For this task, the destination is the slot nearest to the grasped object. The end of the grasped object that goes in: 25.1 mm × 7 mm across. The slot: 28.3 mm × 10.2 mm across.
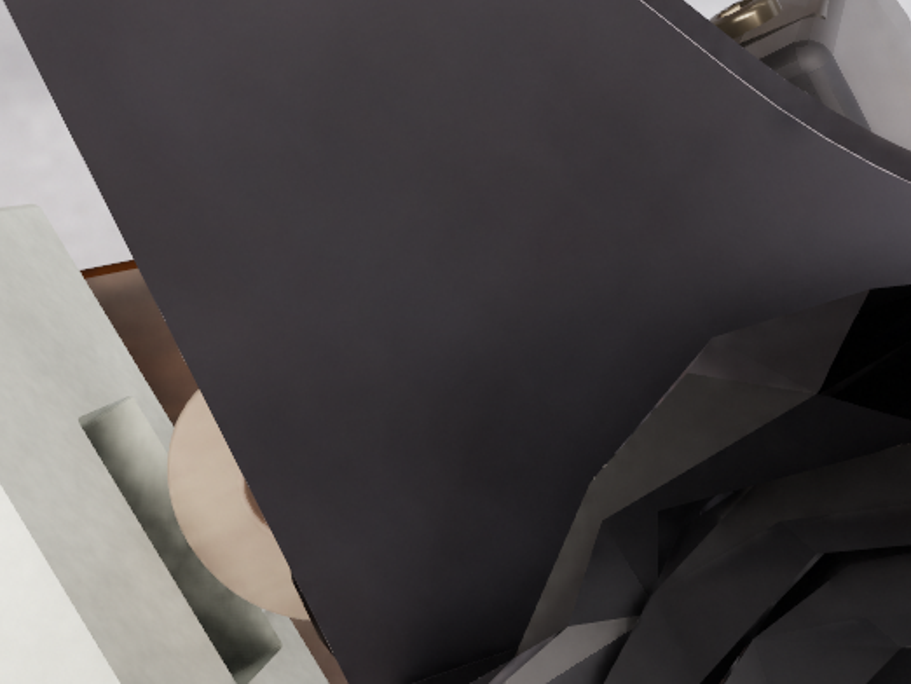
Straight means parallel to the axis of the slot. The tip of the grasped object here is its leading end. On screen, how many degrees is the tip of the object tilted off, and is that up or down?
7°, up
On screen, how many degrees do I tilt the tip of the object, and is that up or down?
7°, down
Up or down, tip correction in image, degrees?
Down 7°
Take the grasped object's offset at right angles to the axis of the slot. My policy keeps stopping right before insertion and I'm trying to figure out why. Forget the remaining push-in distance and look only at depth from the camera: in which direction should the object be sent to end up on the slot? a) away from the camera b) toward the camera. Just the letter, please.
b
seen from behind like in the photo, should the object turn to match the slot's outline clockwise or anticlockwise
clockwise
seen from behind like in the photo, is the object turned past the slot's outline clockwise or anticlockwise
anticlockwise
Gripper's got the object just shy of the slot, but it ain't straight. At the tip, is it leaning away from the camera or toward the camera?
Away
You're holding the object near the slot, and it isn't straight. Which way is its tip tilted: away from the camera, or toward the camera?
away
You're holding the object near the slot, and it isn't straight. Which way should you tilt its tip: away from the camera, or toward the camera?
toward
